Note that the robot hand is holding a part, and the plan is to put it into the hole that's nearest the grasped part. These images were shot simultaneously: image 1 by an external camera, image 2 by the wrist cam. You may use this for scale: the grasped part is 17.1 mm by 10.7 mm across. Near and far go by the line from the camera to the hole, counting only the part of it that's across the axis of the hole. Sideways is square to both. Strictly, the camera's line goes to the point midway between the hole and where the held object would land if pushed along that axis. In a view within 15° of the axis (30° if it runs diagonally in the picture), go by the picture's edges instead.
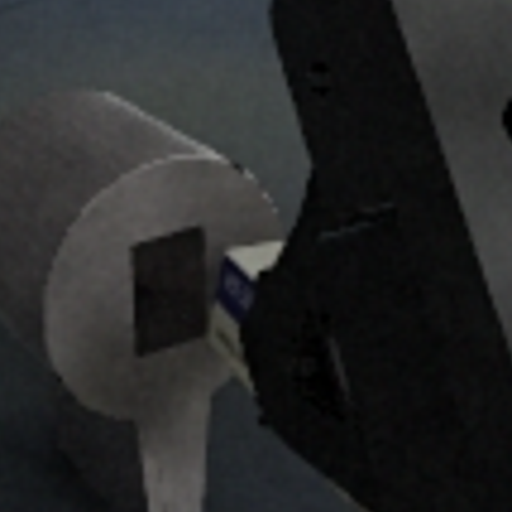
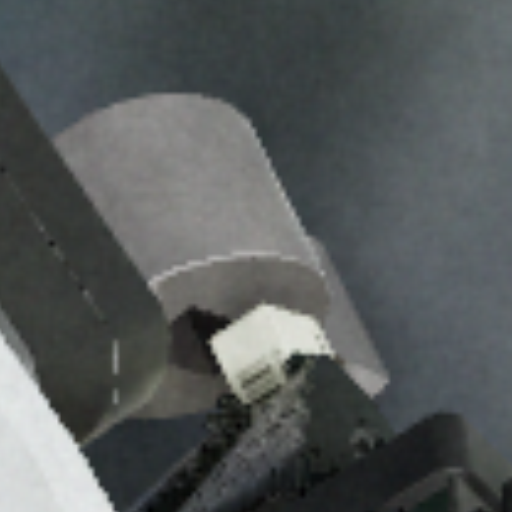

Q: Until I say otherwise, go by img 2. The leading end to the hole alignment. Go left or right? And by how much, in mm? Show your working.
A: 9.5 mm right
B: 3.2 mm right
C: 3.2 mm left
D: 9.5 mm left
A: Leading end at (262, 328), hole at (202, 343)
Gap along the axis ≈ 4.2 mm
Pushed straight in, it lands at (253, 307)
Its miss has a component of 60.4 px right
Scale that way ≈ 6.37 px/mm
Offset = 60.4 / 6.37 = 9.5 mm
Final answer: D
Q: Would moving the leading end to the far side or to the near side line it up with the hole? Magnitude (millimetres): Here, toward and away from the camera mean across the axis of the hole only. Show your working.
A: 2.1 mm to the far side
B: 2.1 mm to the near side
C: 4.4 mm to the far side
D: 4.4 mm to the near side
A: Img 2: leading end at (262, 328), hole at (202, 343)
Img 1: leading end at (243, 290), hole at (169, 291)
Let g be the gap along the axis, d the offset away from img 2's camera, and s the offset to the right in img 2
s ≈ 9.5 mm
In img 2 it looks 1.2 mm out along the axis: 0.86 g + 0.51 d - 0.01 s = 1.2
In img 1 it looks -7.0 mm across the axis (down is positive): 0.96 d - 0.29 s = -7.0
Solving: g = 4.1 mm, d = -4.4 mm
Final answer: C
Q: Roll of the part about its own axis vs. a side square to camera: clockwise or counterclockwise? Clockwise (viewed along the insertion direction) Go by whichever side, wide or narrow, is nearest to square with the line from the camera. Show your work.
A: Across its leading end, its midline runs from (235, 346) to (289, 310)
Square to the camera, that would run from (231, 343) to (293, 313)
So it's rolled about 22° counterclockwise
Final answer: counterclockwise
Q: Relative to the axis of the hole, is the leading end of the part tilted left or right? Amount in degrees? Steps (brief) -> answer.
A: Leading end at (262, 328)
10 mm back along its center line: (289, 383)
If it were straight, that would be at (285, 380)
The difference has a component of 3.1 px right
At about 6.66 px/mm, that's 3.1 / 6.66 = 0.5 mm
Its rear end leans asin(0.5 / 10) = 3° that way, so its leading end points left
Final answer: left, 3 degrees
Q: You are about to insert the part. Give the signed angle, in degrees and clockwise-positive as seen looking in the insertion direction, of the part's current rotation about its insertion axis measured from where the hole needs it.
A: +6°
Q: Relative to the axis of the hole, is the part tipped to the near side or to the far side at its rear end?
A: far side
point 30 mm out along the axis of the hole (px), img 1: (297, 392)
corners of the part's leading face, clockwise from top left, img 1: (222, 249), (282, 238), (263, 330), (205, 342)
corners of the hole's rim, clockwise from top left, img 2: (133, 353), (190, 305), (270, 333), (214, 377)
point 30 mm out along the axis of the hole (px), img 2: (268, 504)
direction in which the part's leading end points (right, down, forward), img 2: [-0.41, -0.72, 0.56]
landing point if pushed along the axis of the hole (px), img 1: (226, 279)
